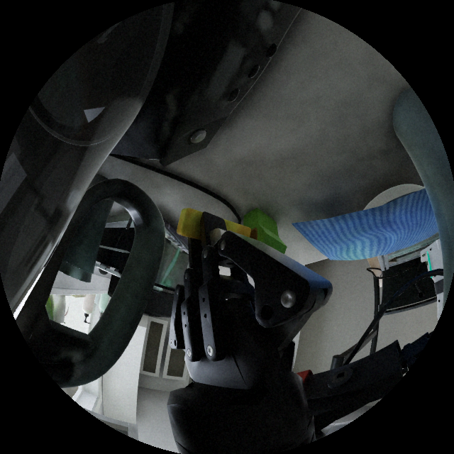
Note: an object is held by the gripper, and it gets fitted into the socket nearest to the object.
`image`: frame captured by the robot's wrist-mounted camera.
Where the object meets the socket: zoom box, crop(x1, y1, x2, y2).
crop(160, 180, 270, 290)
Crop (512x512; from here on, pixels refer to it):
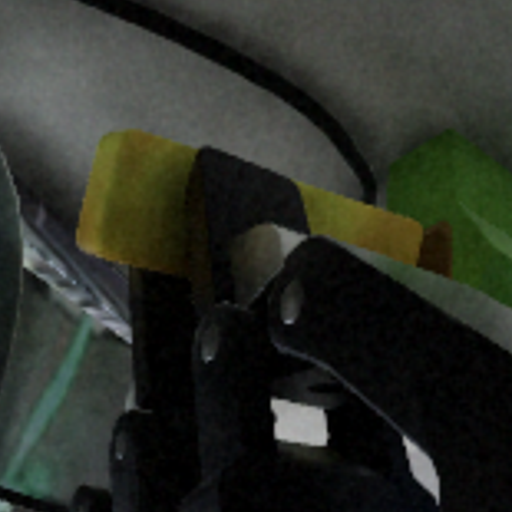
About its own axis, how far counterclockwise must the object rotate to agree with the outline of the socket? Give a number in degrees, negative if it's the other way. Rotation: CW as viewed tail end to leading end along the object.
+27
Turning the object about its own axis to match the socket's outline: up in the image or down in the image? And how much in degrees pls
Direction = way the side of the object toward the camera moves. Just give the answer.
27 deg up
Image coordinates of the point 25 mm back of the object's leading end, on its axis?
x=312, y=247
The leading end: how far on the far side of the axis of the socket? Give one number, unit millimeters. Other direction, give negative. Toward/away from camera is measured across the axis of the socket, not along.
-1.5
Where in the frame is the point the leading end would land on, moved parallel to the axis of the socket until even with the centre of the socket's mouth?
x=423, y=283
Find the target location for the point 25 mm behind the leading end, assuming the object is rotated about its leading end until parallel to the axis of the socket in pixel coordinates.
x=315, y=225
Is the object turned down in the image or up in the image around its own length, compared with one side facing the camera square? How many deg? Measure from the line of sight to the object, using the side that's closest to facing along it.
4 deg up
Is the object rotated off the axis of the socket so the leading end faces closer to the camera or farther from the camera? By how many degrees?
6 deg farther
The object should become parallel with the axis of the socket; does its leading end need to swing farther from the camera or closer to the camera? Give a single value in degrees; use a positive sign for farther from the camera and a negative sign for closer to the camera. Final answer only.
-6
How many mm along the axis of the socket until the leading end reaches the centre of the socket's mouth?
9.3 mm
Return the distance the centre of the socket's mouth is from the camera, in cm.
17.9 cm
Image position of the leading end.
x=396, y=269
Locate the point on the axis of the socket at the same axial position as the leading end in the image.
x=392, y=267
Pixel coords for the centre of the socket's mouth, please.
x=419, y=282
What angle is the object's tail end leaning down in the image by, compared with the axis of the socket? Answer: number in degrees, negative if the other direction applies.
+10
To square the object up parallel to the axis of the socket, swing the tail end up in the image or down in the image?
Up
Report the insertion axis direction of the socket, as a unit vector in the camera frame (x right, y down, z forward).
[0.76, 0.41, 0.51]
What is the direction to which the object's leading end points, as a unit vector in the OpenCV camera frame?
[0.78, 0.23, 0.59]
